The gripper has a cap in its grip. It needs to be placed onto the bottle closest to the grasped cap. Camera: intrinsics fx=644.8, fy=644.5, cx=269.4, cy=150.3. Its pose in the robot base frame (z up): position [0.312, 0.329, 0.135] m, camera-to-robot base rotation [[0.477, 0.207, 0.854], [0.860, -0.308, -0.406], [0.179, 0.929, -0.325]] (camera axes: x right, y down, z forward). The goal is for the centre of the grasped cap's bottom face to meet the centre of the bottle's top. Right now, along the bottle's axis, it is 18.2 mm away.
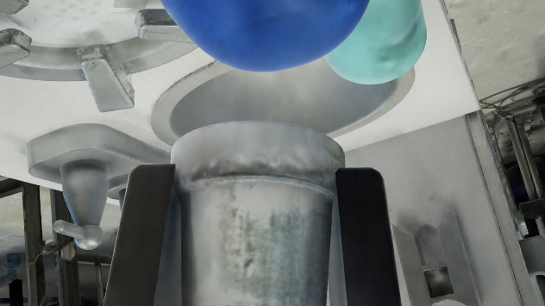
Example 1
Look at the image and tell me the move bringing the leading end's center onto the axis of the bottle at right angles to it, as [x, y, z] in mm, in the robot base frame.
[5.6, 5.1, 0.0]

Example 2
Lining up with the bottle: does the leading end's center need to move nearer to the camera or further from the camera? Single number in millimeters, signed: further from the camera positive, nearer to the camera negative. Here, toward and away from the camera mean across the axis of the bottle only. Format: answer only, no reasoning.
+3.0

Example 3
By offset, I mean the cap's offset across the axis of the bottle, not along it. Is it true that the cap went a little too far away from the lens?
No

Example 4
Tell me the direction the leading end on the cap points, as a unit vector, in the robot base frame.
[0.14, 0.15, -0.98]

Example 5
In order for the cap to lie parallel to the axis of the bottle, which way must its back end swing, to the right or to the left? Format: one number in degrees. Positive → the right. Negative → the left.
+11

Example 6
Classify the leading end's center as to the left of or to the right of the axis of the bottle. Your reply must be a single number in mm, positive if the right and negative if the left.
-7.0

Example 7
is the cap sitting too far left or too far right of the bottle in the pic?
too far left

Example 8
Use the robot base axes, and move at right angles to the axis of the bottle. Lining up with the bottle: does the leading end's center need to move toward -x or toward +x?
+x

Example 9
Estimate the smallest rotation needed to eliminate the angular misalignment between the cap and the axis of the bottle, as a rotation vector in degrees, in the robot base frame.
[-9, 8, 0]

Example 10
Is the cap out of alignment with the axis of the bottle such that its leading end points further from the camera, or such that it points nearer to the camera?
Further
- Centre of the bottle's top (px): (283, 47)
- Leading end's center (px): (258, 155)
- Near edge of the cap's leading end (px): (249, 119)
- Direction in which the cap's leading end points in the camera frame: [0.02, -0.93, 0.38]
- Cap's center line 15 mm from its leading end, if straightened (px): (277, 254)
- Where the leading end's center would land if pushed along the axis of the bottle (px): (238, 47)
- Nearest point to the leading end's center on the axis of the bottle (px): (305, 152)
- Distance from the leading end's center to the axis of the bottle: 7.6 mm
